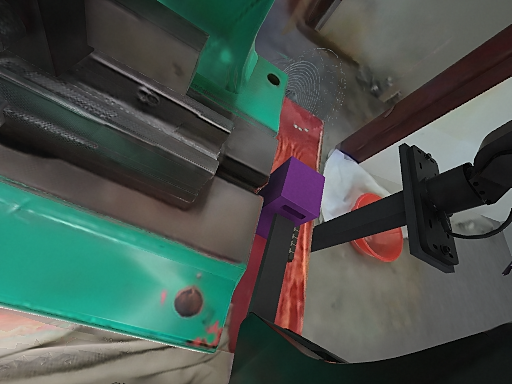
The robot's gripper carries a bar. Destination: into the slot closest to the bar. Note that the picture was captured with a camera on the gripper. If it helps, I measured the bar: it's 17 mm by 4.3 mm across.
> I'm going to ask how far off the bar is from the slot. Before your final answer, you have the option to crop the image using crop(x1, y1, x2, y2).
crop(240, 160, 380, 300)
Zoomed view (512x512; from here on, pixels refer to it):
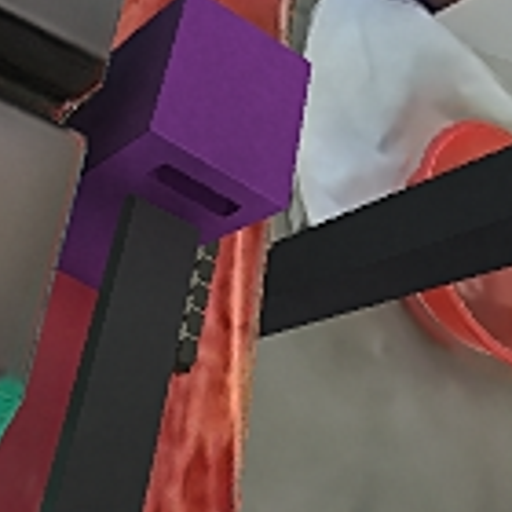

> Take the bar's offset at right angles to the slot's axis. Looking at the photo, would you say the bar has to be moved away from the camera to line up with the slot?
No

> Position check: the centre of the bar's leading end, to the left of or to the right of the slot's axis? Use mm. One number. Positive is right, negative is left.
-4.8

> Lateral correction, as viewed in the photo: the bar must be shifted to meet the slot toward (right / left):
Right

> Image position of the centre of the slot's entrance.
[194, 190]

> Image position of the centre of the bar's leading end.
[164, 212]

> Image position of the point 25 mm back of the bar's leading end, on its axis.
[137, 326]

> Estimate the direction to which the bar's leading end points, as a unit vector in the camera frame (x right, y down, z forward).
[0.27, -0.79, 0.55]

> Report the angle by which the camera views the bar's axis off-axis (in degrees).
60 deg

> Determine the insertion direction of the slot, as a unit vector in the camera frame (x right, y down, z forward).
[0.28, -0.79, 0.54]

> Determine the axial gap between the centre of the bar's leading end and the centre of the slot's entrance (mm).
2.4 mm

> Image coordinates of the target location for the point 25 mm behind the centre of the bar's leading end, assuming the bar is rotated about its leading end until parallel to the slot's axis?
[135, 326]

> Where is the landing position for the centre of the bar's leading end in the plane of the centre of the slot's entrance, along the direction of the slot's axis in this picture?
[166, 202]

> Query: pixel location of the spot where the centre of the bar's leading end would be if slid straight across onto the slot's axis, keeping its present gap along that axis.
[192, 201]
